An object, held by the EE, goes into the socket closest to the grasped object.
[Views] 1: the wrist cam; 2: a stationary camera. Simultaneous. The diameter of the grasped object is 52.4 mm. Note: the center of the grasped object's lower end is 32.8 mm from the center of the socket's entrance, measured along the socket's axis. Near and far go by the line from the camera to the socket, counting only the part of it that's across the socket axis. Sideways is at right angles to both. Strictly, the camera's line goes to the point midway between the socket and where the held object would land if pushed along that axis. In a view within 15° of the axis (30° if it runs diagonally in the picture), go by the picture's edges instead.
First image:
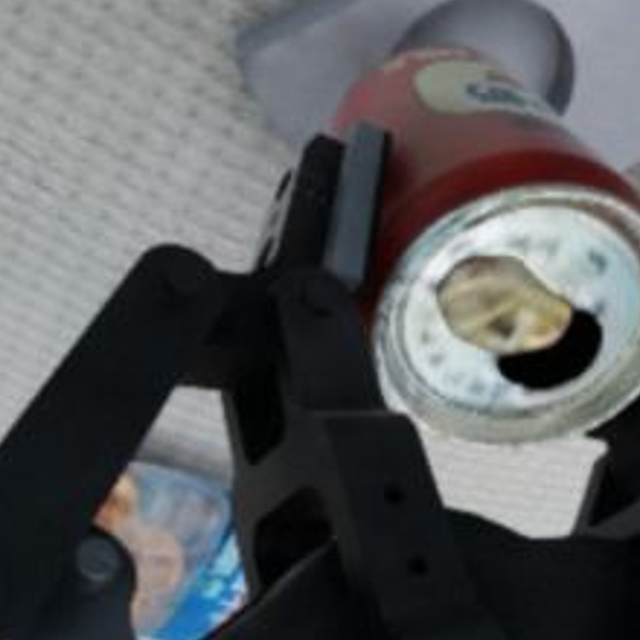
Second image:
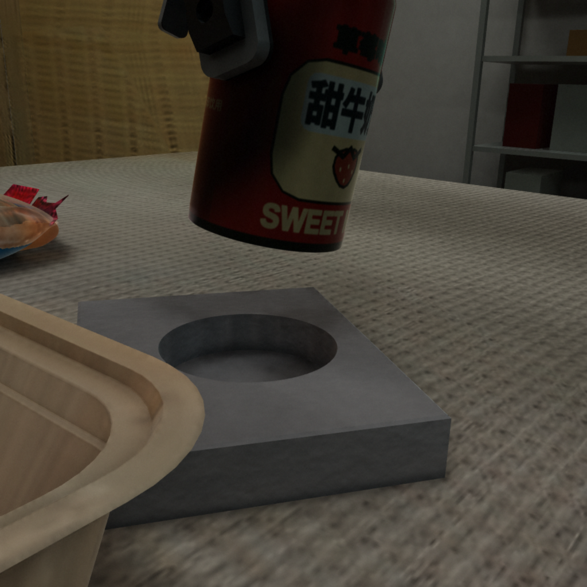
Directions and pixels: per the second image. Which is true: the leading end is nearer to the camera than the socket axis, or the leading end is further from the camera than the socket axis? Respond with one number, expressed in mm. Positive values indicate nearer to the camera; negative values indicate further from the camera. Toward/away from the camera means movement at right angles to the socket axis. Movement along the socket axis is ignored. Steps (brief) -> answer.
The second image: leading end at (265, 231), socket at (248, 343)
The first image: leading end at (436, 146), socket at (480, 86)
Let g be the gap along the axis, d the offset away from the second image's camera, and s the offset to the right in the second image
s ≈ 5.1 mm
In the second image it looks 37.9 mm out along the axis: 0.93 g + 0.38 d = 37.9
In the first image it looks -17.2 mm across the axis (right is positive): -0.95 d + 0.32 s = -17.2
Solving: g = 32.7 mm, d = 19.8 mm
=> -19.8
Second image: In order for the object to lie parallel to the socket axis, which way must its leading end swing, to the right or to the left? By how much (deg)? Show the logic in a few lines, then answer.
Leading end at (265, 231)
50 mm back along its center line: (294, 78)
If it were straight, that would be at (267, 75)
The difference has a component of 27.7 px to the right
At about 3.17 px/mm, that's 27.7 / 3.17 = 8.7 mm
Its rear end leans asin(8.7 / 50) = 10° that way, so its leading end points to the left
=> right, 10°
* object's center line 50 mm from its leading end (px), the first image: (481, 232)
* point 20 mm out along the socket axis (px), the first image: (502, 117)
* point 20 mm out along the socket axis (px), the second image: (249, 284)
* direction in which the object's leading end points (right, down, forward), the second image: [-0.20, 0.94, 0.27]
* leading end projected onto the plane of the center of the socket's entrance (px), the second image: (264, 322)
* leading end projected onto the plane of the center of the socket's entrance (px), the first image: (409, 90)
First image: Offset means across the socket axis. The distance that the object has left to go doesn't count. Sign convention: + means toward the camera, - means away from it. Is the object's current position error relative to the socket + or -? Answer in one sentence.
The error is +.
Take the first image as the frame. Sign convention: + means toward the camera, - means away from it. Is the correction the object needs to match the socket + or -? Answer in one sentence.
The correction is -.
